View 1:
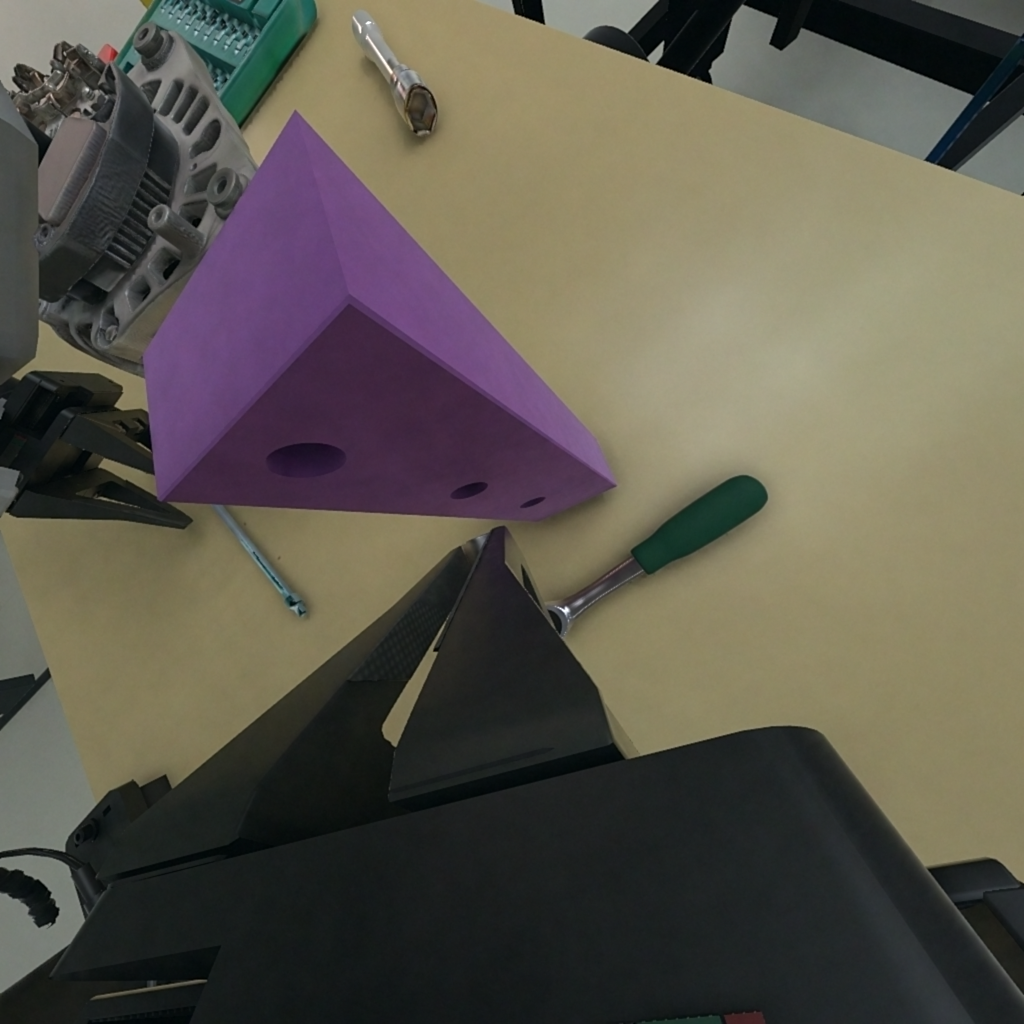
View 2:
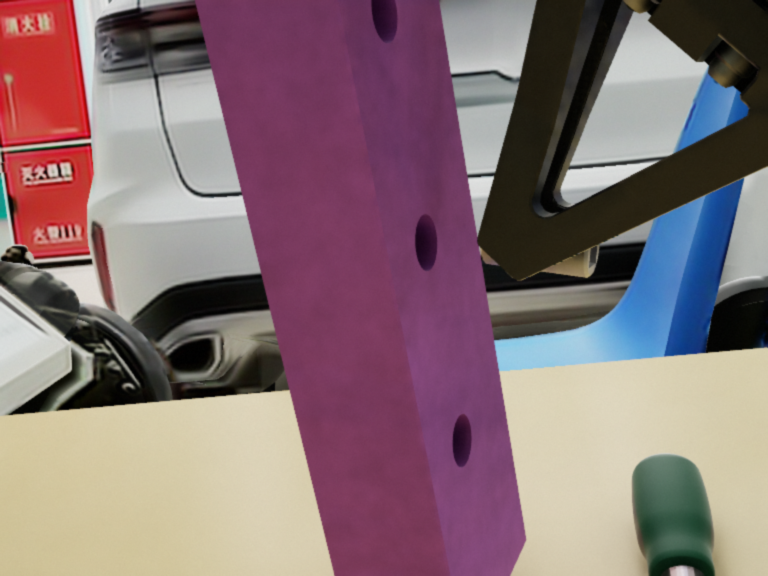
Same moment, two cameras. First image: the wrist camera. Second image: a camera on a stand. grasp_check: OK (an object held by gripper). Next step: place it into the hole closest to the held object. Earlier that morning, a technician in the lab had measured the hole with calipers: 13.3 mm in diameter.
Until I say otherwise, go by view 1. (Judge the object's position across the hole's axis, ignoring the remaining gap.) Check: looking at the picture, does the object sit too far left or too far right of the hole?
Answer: Too far left
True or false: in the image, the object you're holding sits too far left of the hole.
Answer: True
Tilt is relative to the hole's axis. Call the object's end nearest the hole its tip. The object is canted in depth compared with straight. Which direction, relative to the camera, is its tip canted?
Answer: Toward the camera
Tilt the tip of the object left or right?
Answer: Right
